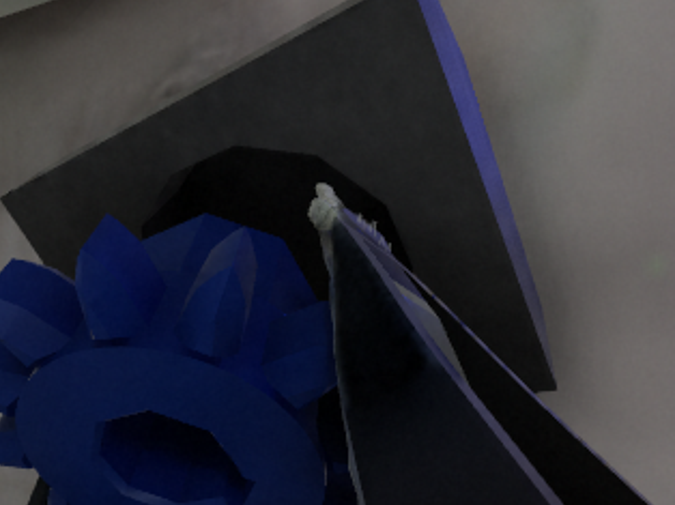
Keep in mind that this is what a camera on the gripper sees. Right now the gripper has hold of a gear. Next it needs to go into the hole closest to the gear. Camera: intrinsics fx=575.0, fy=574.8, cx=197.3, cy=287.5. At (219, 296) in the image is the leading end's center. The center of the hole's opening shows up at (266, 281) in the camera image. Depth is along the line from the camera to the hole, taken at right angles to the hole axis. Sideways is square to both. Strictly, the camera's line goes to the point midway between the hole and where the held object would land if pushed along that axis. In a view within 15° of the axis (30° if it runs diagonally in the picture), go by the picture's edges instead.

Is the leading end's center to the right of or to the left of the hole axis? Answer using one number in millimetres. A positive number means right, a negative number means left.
-5.1

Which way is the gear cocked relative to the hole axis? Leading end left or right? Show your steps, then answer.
Leading end at (219, 296)
30 mm back along its center line: (163, 466)
If it were straight, that would be at (126, 447)
The difference has a component of 41.1 px right
At about 9.45 px/mm, that's 41.1 / 9.45 = 4.3 mm
Its rear end leans asin(4.3 / 30) = 8° that way, so its leading end points left
So: Left

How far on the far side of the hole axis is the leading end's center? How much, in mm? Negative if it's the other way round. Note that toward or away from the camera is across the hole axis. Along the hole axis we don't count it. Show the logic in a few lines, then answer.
Leading end at (219, 296), hole at (266, 281)
Gap along the axis ≈ 12.6 mm
Pushed straight in, it lands at (245, 255)
Its miss has a component of 11.9 px to the near side
Scale that way ≈ 5.01 px/mm
Offset = 11.9 / 5.01 = 2.4 mm
So: -2.4

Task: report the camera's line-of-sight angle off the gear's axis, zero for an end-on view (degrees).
39

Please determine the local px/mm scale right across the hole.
6.1

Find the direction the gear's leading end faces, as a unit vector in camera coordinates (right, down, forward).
[0.23, -0.59, 0.78]

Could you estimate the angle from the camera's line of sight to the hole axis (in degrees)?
35
